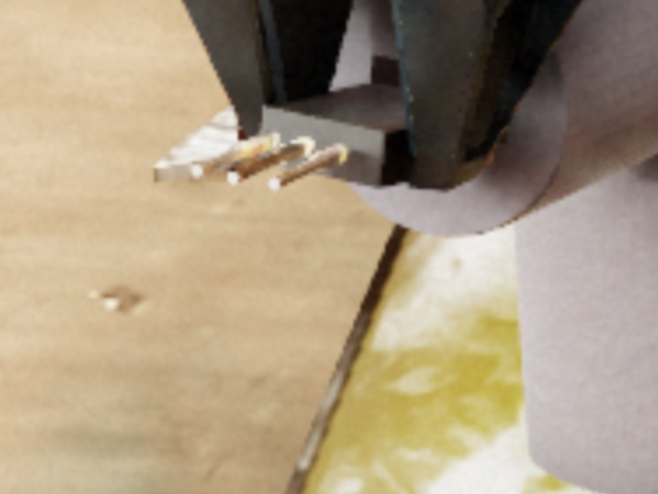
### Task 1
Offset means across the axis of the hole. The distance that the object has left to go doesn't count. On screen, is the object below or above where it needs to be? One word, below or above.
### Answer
below
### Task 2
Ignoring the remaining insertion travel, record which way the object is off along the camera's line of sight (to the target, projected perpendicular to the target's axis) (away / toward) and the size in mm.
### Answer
Away, 1 mm
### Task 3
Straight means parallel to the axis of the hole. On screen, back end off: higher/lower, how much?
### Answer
Higher, 4°
